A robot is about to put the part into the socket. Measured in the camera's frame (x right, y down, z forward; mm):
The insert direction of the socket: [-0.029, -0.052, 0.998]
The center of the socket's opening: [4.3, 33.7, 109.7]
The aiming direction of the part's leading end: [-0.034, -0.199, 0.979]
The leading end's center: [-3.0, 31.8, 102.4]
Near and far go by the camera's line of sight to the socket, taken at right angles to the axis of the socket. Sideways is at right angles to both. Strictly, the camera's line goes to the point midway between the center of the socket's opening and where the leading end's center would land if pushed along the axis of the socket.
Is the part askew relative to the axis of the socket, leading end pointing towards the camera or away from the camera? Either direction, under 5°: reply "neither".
Towards

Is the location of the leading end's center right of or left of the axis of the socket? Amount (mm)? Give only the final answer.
Left, 7.2 mm

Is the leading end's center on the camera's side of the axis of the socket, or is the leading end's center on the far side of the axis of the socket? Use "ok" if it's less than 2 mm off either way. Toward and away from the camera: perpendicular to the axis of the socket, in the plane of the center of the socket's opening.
Camera's side
